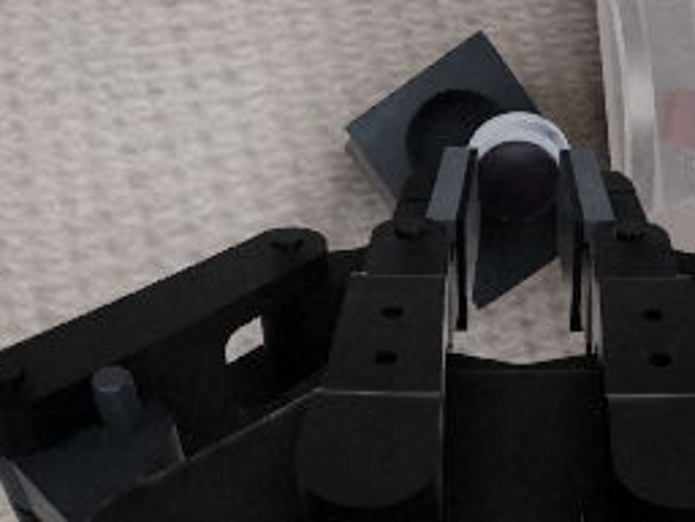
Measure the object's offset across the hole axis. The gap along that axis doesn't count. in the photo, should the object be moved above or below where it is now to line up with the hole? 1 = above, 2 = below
1

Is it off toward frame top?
No

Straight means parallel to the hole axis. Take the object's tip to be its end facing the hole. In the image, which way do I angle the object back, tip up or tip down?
Tip down

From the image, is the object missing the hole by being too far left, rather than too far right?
No

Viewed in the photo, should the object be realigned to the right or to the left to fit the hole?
Left

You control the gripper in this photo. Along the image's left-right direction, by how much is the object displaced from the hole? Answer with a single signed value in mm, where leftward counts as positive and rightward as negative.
-14 mm
